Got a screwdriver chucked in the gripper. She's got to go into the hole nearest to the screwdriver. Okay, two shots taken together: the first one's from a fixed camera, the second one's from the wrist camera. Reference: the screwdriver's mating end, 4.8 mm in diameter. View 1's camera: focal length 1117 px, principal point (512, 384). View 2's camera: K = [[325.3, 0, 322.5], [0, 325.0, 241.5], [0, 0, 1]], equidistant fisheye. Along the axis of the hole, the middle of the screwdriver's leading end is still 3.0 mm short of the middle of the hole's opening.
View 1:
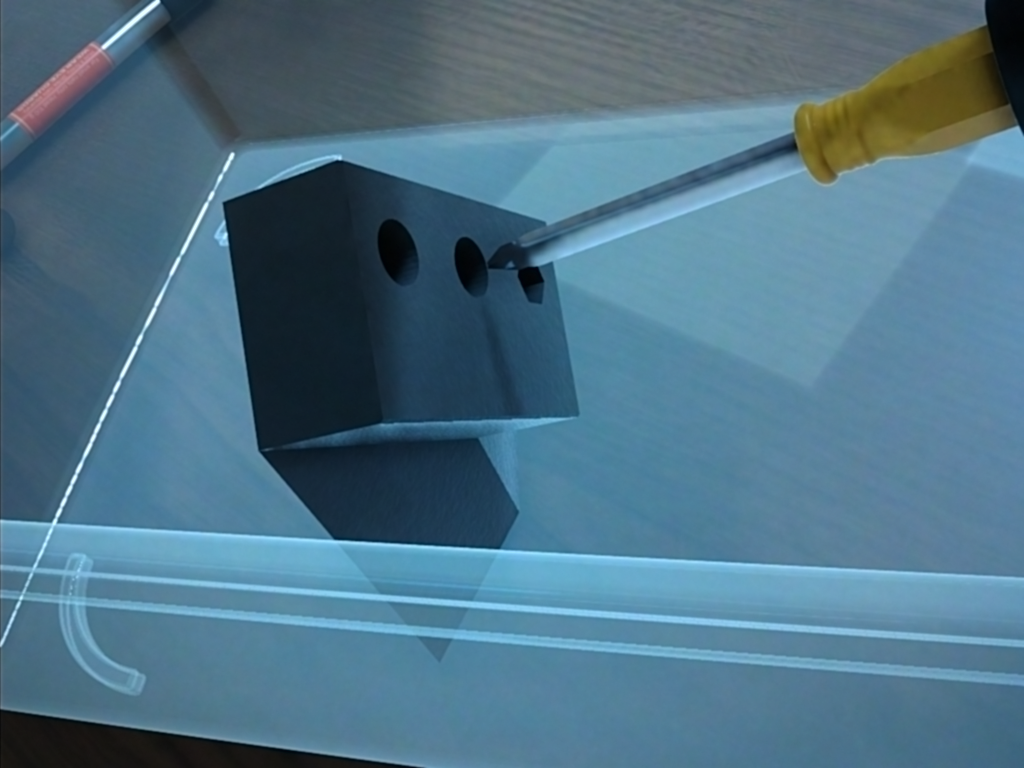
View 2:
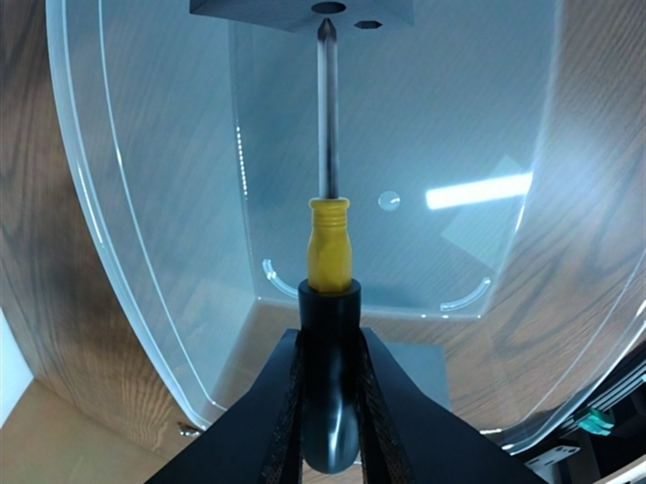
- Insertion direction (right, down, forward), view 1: [-0.86, 0.20, 0.47]
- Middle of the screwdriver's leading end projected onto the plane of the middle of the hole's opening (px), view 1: (471, 270)
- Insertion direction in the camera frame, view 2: [-0.03, -0.95, -0.32]
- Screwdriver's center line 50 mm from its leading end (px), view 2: (329, 205)
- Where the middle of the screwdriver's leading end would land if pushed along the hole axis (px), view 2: (326, 8)
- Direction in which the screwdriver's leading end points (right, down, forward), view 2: [-0.01, -0.97, -0.23]
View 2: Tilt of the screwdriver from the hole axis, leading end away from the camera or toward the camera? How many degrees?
Away, 5.1 deg
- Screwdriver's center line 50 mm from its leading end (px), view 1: (821, 142)
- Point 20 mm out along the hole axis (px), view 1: (594, 231)
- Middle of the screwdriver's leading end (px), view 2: (326, 18)
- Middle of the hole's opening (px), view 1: (471, 267)
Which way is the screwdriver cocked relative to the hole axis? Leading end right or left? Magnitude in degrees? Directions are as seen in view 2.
Right, 0.8 deg
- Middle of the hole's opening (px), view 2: (328, 8)
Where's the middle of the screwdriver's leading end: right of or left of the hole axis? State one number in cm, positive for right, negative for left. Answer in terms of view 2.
-0.06
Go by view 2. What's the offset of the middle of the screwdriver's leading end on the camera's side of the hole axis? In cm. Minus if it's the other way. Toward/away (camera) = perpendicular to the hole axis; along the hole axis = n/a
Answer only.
-0.02
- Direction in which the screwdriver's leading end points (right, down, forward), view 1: [-0.81, 0.24, 0.53]
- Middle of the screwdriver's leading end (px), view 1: (489, 265)
